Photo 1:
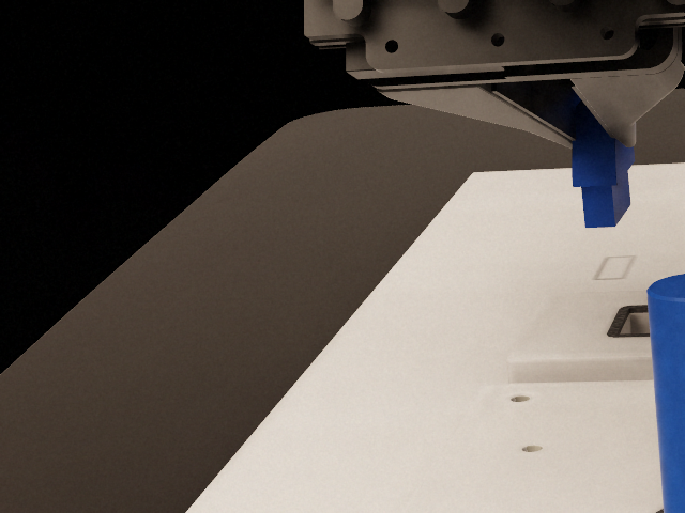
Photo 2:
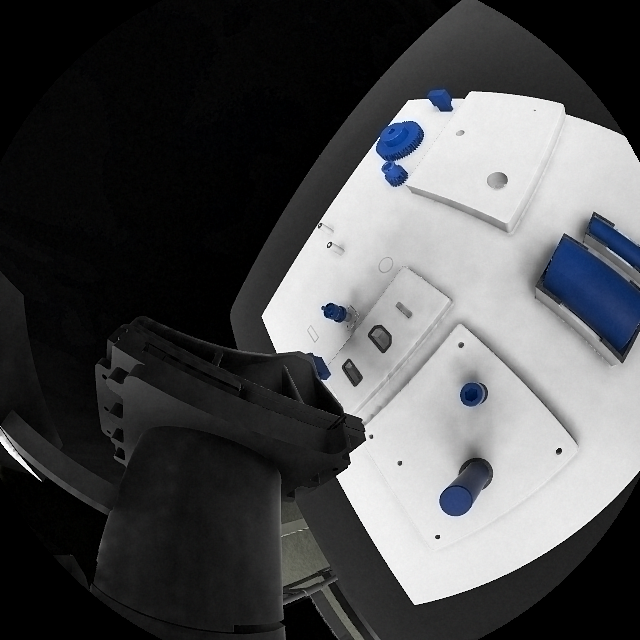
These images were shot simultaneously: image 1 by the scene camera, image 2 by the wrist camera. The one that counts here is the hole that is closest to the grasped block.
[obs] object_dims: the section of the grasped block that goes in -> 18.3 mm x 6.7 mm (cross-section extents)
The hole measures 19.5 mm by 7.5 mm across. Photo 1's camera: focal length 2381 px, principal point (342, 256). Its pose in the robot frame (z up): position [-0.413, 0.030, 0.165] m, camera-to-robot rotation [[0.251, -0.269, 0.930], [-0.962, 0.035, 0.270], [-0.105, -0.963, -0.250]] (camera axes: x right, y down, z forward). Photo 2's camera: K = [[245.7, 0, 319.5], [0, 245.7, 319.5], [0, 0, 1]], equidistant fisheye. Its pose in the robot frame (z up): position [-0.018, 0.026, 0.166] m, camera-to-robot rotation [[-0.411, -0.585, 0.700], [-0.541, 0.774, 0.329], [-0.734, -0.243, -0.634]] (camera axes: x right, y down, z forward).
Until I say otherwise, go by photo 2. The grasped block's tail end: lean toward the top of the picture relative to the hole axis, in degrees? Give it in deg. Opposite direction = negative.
-1
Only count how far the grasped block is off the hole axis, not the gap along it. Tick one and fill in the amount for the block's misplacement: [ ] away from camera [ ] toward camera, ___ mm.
Away from camera, 9.8 mm
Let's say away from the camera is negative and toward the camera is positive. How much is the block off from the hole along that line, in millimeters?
-9.8 mm
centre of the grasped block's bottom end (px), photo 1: (608, 215)
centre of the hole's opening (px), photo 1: (639, 320)
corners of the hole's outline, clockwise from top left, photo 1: (628, 308), (662, 307), (651, 333), (616, 334)
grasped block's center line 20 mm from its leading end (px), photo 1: (600, 127)
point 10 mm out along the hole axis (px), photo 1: (636, 276)
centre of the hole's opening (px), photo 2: (351, 372)
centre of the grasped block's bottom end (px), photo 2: (323, 368)
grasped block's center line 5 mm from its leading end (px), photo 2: (319, 367)
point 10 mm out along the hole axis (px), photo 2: (343, 371)
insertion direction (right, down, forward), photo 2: [0.73, 0.24, 0.63]
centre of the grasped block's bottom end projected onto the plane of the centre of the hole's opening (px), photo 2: (342, 371)
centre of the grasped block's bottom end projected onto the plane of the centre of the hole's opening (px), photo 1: (616, 311)
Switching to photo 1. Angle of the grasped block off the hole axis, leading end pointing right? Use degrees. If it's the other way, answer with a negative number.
+1
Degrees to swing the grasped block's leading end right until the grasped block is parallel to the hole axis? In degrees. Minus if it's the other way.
-1
